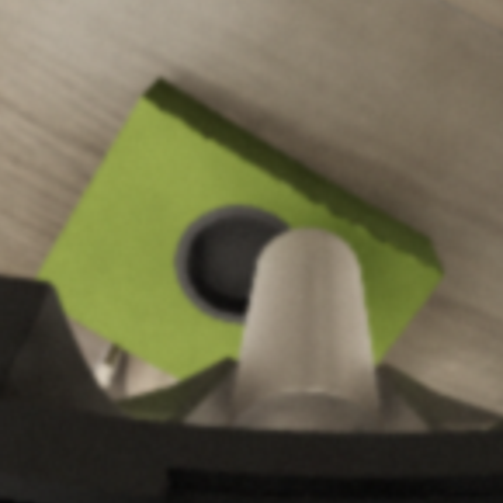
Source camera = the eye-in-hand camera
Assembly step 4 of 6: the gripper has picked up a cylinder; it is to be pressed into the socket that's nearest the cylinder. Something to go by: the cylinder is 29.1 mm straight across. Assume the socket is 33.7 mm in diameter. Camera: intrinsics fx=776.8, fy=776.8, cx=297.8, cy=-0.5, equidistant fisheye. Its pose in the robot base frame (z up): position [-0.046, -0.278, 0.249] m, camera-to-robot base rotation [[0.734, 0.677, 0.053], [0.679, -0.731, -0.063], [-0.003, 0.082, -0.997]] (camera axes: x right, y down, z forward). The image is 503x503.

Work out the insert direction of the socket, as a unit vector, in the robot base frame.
[0.00, 0.00, -1.00]
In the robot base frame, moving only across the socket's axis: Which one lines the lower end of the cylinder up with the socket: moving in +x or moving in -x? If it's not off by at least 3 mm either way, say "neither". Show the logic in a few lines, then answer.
Move right ≈ -19.8 mm, along [0.79, 0.62, 0.00]
Move away from the camera ≈ 6.4 mm, along [0.62, -0.79, 0.00]
x: -19.8 × 0.79 + 6.4 × 0.62 = -11.7 mm
=> -x
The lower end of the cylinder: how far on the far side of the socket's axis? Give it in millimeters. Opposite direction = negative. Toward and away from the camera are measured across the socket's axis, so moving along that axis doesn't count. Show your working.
Leading end at [307, 275], socket at [240, 266]
Gap along the axis ≈ 15.8 mm
Pushed straight in, it lands at [307, 253]
Its miss has a component of 18.9 px toward the camera
Scale that way ≈ 2.97 px/mm
Offset = 18.9 / 2.97 = 6.4 mm
=> -6.4
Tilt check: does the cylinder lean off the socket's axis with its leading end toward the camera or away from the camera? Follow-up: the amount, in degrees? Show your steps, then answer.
If it were straight, the cylinder would be seen about 25° from end-on
It's seen about 22° from end-on
Its tail end leans 25 - 22 = 3° toward the camera, so its leading end points away from the camera
=> Away, 3°
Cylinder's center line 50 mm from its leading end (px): [306, 357]
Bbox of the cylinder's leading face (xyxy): [256, 227, 359, 320]
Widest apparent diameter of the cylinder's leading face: 103 px
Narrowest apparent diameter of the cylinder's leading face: 93 px
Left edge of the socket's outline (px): [185, 261]
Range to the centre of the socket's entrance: 24.0 cm
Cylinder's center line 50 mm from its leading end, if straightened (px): [309, 367]
